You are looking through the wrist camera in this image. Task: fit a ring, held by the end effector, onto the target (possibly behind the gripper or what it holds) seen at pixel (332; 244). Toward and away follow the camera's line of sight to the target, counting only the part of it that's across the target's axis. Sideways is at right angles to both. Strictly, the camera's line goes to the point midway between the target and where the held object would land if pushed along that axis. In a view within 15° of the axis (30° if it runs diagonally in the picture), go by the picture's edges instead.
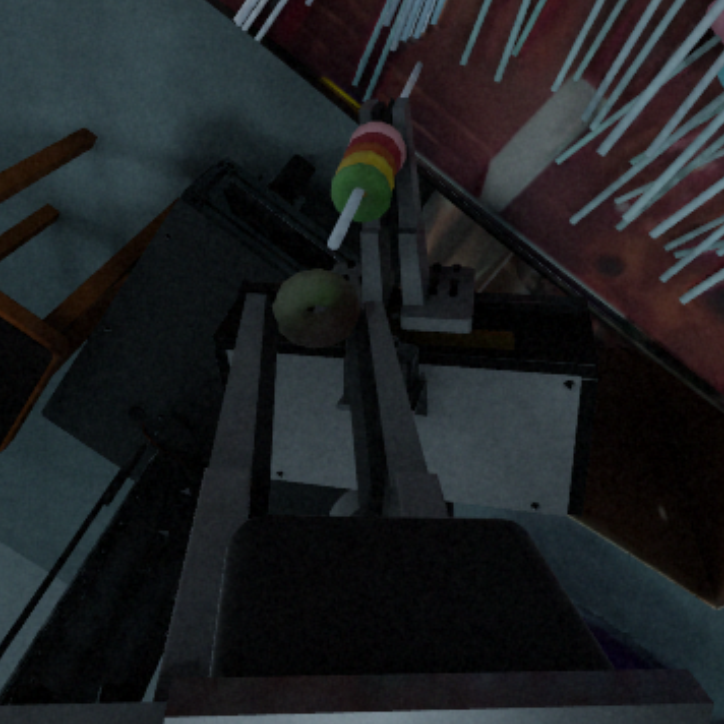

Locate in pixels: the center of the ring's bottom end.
(316, 297)
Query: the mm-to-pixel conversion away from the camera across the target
3.4
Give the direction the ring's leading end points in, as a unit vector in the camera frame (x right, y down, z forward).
[-0.06, -0.53, 0.85]
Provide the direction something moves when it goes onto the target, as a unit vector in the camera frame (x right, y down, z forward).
[0.23, -0.47, 0.85]
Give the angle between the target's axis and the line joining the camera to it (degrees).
34°
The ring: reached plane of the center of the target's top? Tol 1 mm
No
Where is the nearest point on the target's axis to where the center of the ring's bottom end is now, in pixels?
(306, 296)
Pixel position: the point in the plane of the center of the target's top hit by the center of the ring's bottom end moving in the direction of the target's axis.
(341, 245)
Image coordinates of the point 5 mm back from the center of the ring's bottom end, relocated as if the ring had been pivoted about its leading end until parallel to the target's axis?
(309, 311)
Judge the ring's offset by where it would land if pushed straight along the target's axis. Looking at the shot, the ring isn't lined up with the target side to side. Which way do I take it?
Left
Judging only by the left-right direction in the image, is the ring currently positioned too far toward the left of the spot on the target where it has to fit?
No
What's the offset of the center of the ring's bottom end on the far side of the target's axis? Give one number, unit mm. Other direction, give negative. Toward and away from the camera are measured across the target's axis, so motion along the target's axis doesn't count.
-0.9
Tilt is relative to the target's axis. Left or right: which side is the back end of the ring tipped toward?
Right
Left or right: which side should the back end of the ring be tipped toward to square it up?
Left
